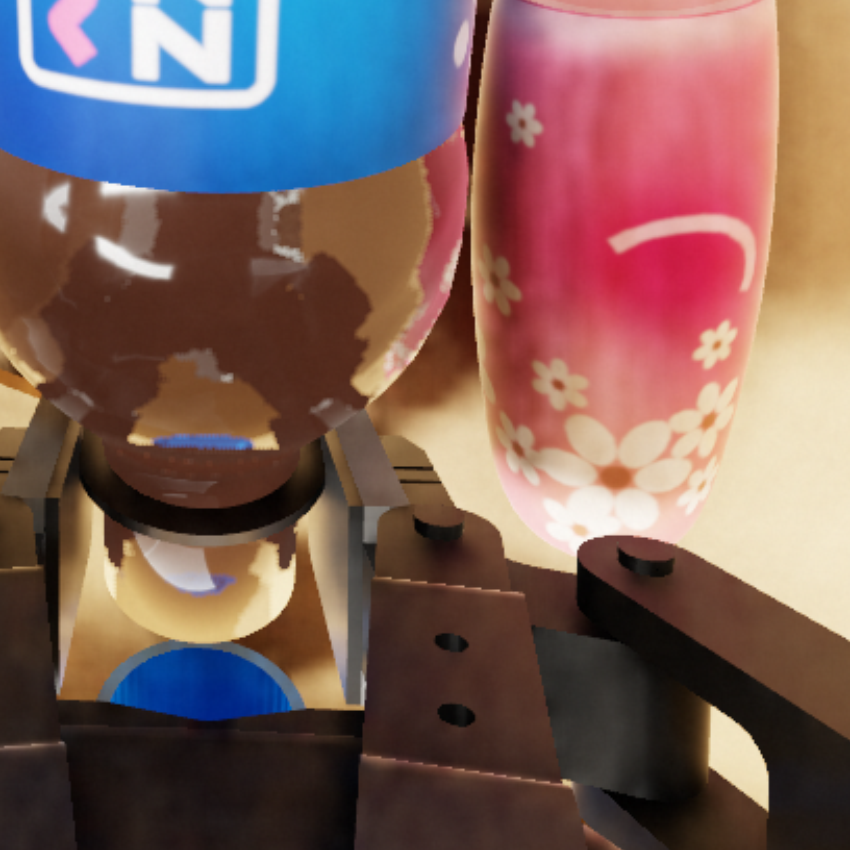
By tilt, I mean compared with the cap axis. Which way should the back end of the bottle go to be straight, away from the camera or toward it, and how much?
Away from the camera, 3 degrees.
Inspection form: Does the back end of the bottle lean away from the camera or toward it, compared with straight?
The back end leans 3° toward the camera.
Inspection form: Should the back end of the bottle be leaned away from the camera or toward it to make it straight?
The back end should be leaned 3° away from the camera.
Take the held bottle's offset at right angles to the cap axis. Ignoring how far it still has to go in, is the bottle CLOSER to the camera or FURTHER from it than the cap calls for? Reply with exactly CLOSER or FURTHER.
FURTHER
